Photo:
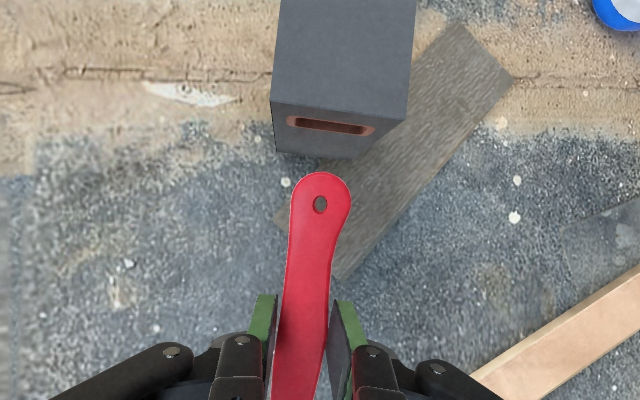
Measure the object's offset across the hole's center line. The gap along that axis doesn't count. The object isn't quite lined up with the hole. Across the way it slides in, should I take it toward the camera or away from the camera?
away

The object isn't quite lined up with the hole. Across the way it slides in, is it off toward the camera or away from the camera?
toward

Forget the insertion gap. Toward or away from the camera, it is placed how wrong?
Too much toward the camera

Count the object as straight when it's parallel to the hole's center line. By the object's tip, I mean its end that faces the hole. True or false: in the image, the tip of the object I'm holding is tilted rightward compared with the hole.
True

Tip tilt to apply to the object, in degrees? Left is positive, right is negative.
+2°

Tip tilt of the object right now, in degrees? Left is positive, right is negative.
-2°

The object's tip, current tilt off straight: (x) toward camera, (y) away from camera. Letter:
x

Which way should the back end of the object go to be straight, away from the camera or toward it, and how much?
Toward the camera, 6 degrees.
